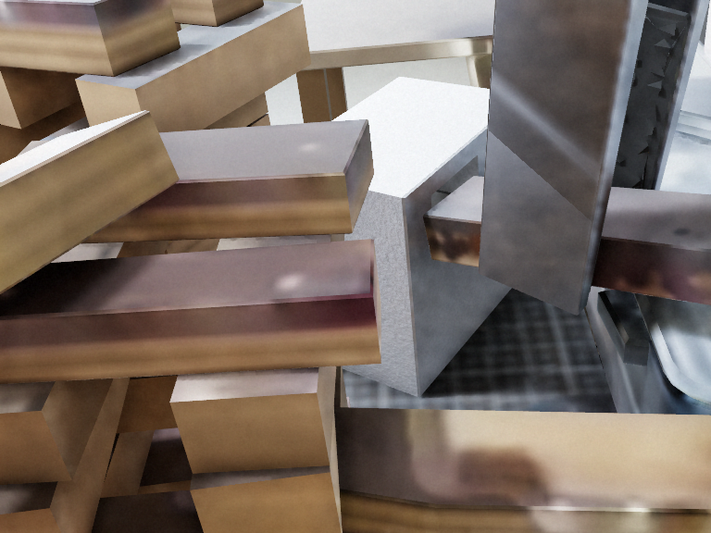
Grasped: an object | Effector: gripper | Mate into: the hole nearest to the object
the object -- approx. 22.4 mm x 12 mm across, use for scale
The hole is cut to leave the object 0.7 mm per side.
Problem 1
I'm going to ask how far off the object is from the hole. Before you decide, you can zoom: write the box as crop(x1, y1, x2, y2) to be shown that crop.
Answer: crop(281, 0, 711, 430)
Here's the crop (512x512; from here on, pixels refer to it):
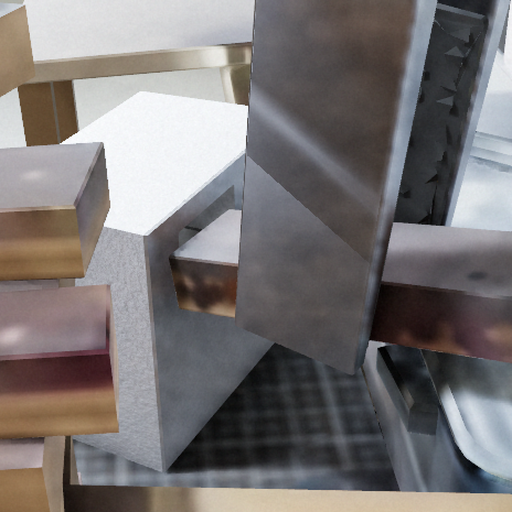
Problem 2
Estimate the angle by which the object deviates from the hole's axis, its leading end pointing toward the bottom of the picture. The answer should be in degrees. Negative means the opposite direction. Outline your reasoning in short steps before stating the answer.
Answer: Leading end at [203, 258]
50 mm back along its center line: [448, 287]
If it were straight, that would be at [454, 317]
The difference has a component of 27.6 px toward the top of the picture
At about 5.82 px/mm, that's 27.6 / 5.82 = 4.7 mm
Its rear end leans asin(4.7 / 50) = 5° that way, so its leading end points toward the bottom of the picture
=> +5
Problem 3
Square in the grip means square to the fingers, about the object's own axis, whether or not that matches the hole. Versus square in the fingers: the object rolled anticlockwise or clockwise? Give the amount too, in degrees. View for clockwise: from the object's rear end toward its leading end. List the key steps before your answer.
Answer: Across its leading end, its midline runs from [198, 231] to [208, 284]
Square in the fingers, that would run from [198, 231] to [208, 284]
So it's rolled about 0°
=> 0°
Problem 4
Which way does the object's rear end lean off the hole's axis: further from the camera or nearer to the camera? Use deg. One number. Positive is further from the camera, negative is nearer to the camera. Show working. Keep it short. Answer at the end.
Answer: If it were straight, the object would be seen about 64° from end-on
It's seen about 56° from end-on
Its rear end leans 64 - 56 = 8° nearer to the camera, so its leading end points further from the camera
=> -8
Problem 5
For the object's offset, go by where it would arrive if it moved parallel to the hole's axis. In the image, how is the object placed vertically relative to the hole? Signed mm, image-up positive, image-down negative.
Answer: -4.7 mm
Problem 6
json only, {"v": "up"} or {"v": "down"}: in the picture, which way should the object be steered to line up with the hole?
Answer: {"v": "up"}
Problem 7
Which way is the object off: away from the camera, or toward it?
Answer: toward
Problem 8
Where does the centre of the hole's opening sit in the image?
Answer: [208, 235]
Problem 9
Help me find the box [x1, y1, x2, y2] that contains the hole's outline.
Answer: [178, 183, 235, 290]
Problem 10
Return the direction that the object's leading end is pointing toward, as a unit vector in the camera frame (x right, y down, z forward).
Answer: [-0.75, -0.14, 0.65]
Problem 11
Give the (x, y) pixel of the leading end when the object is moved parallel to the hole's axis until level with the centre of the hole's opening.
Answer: [191, 255]
